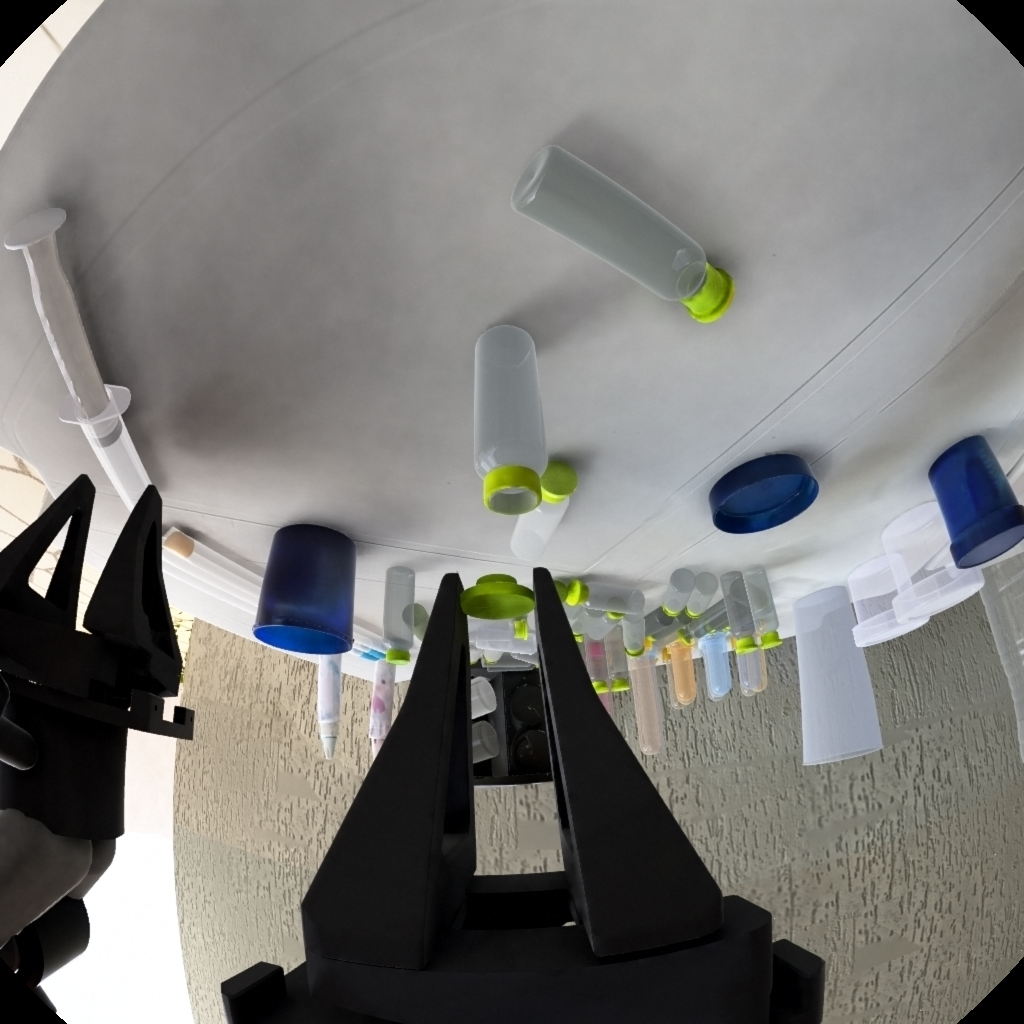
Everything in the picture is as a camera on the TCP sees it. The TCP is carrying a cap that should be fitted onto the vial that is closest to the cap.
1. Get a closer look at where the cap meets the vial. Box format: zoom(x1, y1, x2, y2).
zoom(450, 450, 620, 620)
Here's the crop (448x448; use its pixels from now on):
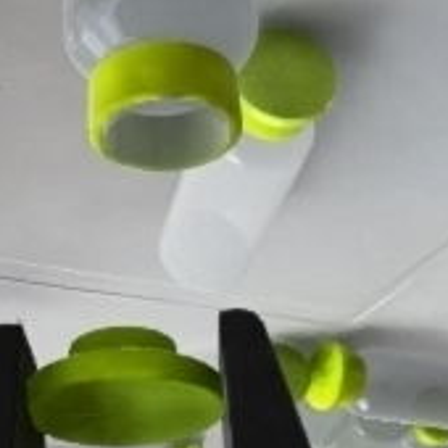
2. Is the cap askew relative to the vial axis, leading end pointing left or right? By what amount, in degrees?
0°
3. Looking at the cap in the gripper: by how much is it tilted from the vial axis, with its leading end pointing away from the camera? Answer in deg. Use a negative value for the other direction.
2
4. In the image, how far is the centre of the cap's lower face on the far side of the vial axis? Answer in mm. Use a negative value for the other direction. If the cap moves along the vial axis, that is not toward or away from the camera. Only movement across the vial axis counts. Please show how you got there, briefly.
Leading end at (122, 346), vial at (166, 135)
Gap along the axis ≈ 18.6 mm
Pushed straight on, it lands at (115, 165)
Its miss has a component of 27.3 px away from the camera
Scale that way ≈ 5.49 px/mm
Offset = 27.3 / 5.49 = 5.0 mm
So: 5.0
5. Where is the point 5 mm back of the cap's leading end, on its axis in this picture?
(124, 399)
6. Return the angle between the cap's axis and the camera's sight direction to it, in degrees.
66°
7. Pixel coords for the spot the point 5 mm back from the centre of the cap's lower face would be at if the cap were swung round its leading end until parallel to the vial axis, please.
(124, 400)
